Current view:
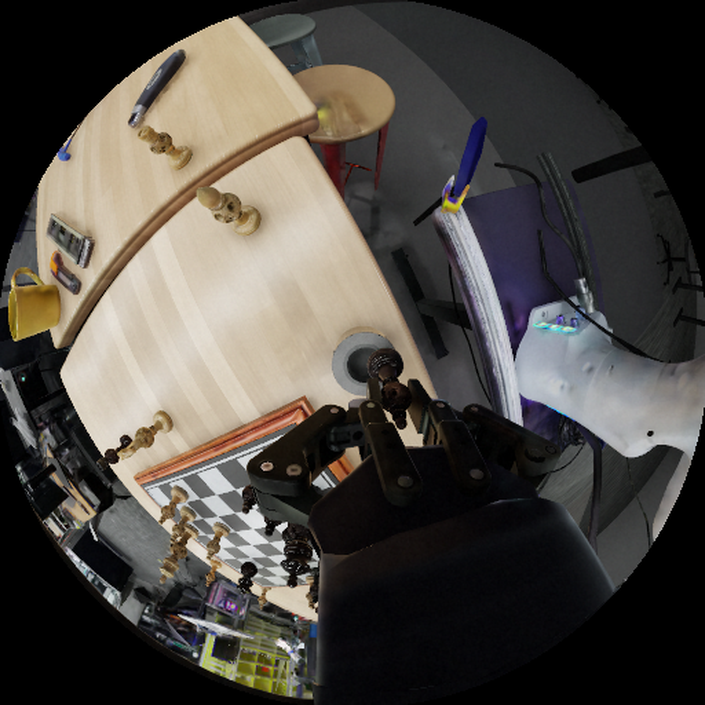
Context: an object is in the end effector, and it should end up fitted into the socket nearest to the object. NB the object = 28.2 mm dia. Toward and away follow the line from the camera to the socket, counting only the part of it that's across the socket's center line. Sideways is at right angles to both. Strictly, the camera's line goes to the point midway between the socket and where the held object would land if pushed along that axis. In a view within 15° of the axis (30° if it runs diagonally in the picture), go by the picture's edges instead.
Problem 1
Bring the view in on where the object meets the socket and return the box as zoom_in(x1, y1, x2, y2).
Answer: zoom_in(280, 280, 440, 440)
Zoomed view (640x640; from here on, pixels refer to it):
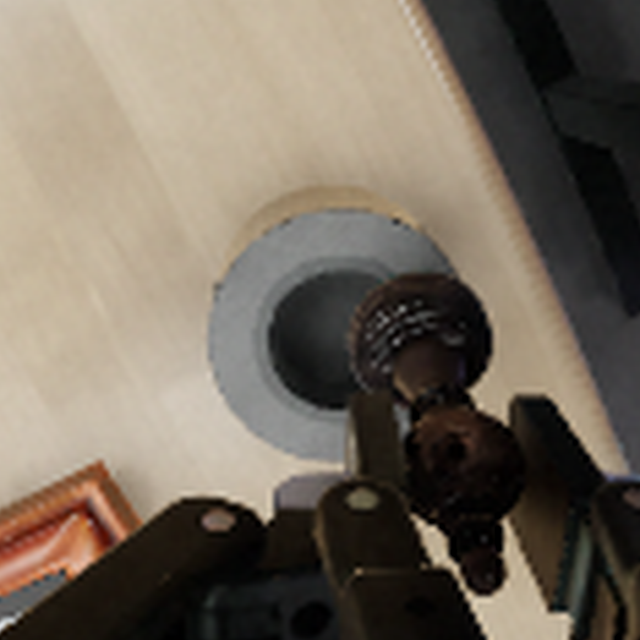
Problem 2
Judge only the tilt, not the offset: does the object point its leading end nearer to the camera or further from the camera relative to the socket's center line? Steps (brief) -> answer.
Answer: Leading end at (417,329)
50 mm back along its center line: (465,499)
If it were straight, that would be at (465,422)
The difference has a component of 77.7 px further from the camera
At about 5.71 px/mm, that's 77.7 / 5.71 = 13.6 mm
Its rear end leans asin(13.6 / 50) = 16° that way, so its leading end points nearer to the camera
Answer: nearer
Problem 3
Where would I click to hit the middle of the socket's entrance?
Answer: (341,341)
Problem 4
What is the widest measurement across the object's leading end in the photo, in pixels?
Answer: 140
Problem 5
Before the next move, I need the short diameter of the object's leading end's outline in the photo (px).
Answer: 114
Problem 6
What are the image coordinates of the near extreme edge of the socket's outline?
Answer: (314,274)
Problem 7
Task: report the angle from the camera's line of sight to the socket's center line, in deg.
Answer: 18
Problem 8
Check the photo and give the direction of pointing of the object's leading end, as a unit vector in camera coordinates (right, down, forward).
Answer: [-0.05, -0.51, 0.86]
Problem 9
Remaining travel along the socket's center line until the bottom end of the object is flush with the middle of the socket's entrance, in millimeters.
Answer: Hard to tell at this size: roughly 0 to 21 mm. A closer look would settle it.
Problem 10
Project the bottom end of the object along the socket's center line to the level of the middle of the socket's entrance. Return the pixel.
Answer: (412,320)
